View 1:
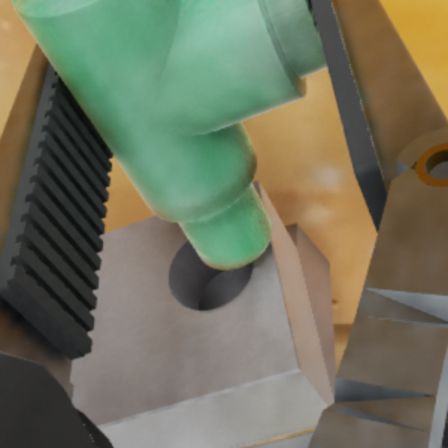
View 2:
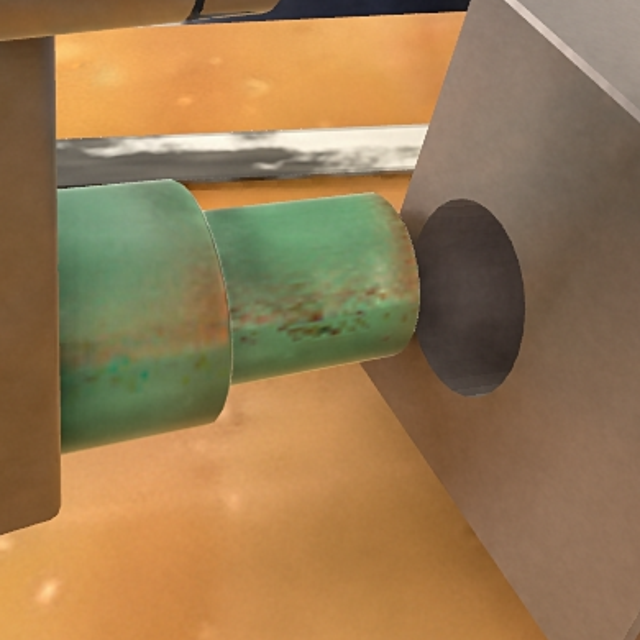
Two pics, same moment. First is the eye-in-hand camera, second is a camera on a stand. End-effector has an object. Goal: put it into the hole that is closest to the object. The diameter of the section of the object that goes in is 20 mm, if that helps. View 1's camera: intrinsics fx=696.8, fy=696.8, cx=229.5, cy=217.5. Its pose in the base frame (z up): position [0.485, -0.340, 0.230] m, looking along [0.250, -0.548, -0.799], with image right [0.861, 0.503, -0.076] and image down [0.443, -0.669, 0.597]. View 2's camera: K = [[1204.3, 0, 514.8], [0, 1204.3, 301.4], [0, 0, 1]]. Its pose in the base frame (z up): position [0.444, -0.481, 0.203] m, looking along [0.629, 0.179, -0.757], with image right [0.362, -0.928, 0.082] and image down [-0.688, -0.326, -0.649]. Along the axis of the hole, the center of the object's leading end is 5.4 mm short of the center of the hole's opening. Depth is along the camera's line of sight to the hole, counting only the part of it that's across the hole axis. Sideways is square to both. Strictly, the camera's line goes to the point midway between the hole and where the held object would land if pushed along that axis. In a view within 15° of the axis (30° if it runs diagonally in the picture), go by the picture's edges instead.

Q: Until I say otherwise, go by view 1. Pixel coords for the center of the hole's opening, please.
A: (210, 268)
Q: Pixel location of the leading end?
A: (235, 238)
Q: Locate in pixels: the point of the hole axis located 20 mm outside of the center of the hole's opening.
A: (179, 229)
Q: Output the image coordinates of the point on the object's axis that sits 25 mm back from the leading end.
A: (197, 173)
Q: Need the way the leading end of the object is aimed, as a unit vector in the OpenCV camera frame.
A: [0.34, 0.60, 0.72]
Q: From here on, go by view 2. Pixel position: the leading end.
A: (382, 274)
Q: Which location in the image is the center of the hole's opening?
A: (463, 298)
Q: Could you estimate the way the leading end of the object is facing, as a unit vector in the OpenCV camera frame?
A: [0.83, -0.15, 0.54]
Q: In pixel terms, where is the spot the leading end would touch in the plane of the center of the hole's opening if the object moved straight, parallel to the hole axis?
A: (420, 271)
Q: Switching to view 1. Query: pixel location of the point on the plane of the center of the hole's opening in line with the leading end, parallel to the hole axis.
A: (242, 248)
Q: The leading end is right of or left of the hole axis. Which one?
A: Right
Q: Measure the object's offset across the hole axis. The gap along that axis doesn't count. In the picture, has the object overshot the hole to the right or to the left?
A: It has overshot to the right.
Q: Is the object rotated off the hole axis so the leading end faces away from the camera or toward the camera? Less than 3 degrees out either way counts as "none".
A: Toward
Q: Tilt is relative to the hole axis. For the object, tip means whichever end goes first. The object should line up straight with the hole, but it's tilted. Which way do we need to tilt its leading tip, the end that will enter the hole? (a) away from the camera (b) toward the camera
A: a
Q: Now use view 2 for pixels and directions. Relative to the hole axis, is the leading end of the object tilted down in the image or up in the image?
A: Up
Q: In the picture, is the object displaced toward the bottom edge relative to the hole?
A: No
